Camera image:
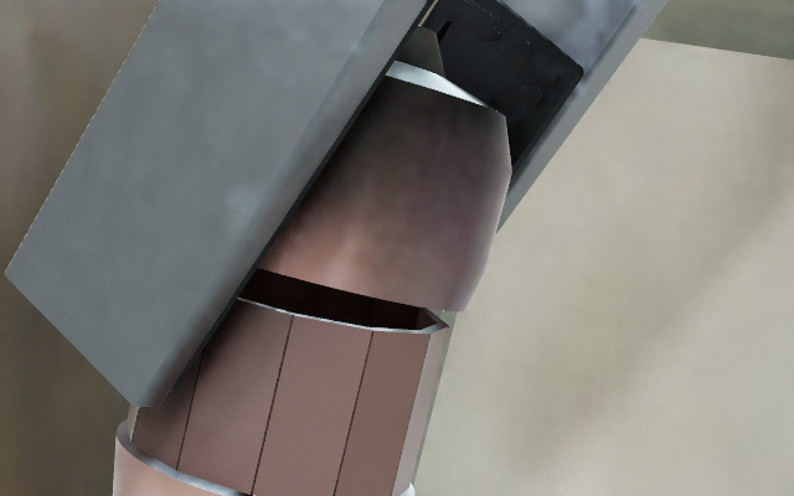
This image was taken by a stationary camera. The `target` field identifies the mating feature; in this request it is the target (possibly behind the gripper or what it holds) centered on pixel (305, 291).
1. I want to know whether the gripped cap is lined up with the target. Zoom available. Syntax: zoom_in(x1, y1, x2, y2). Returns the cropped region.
zoom_in(100, 26, 570, 496)
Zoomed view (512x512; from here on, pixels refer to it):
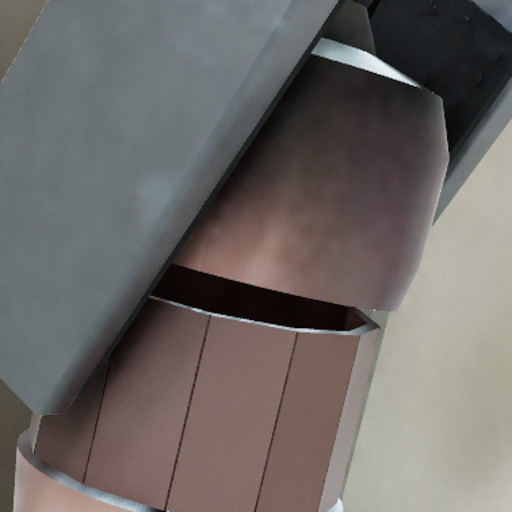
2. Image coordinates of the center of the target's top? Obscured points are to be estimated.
[223, 289]
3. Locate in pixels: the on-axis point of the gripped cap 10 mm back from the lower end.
[252, 174]
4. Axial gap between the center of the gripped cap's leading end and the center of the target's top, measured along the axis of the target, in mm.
2.9 mm
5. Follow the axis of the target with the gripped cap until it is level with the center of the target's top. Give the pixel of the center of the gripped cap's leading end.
[222, 288]
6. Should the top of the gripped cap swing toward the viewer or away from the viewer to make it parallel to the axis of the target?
Toward
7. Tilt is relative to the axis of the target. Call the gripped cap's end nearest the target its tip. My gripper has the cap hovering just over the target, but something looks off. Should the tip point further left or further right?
Further right.
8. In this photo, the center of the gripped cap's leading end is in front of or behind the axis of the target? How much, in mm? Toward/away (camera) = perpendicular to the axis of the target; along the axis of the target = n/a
0.6 mm behind
